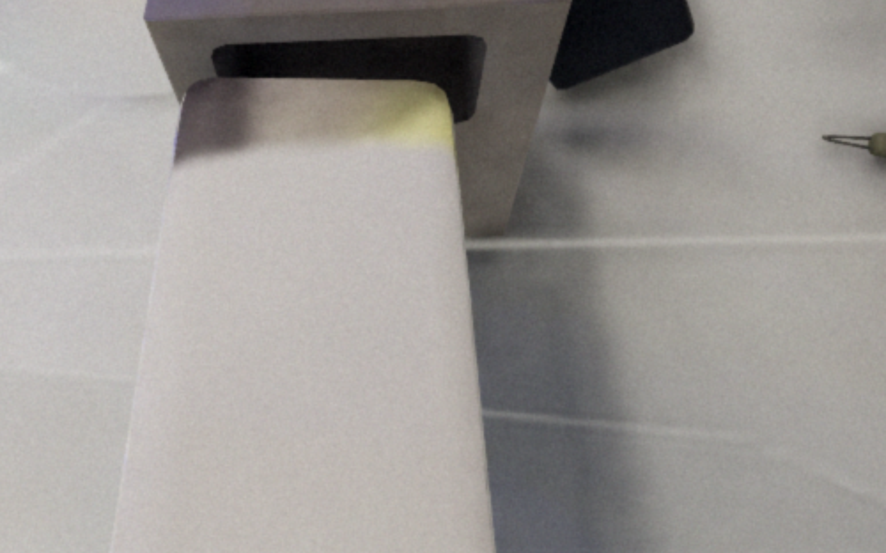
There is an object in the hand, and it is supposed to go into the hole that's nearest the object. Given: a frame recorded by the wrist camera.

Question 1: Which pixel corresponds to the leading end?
[315, 112]
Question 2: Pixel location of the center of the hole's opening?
[348, 86]
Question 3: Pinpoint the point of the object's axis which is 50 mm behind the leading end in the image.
[310, 321]
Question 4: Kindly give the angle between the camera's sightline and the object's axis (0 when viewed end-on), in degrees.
55°
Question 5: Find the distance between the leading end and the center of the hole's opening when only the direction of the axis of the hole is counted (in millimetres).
5.5 mm
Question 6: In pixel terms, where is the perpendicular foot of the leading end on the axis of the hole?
[348, 105]
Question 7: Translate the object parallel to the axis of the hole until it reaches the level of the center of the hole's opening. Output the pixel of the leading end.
[315, 93]
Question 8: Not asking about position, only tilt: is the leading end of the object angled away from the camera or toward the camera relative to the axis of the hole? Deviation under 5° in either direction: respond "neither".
neither
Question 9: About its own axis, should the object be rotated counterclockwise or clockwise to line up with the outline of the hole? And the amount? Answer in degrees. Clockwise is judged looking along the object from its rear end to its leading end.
counterclockwise, 6°
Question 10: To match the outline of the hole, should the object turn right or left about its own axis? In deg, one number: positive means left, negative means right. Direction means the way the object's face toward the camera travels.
6
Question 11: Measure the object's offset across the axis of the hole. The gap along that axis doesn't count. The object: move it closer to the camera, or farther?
Closer
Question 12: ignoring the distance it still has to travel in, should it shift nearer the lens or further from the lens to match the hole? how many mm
nearer the lens, 3.0 mm
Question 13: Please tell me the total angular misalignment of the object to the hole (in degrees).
1°
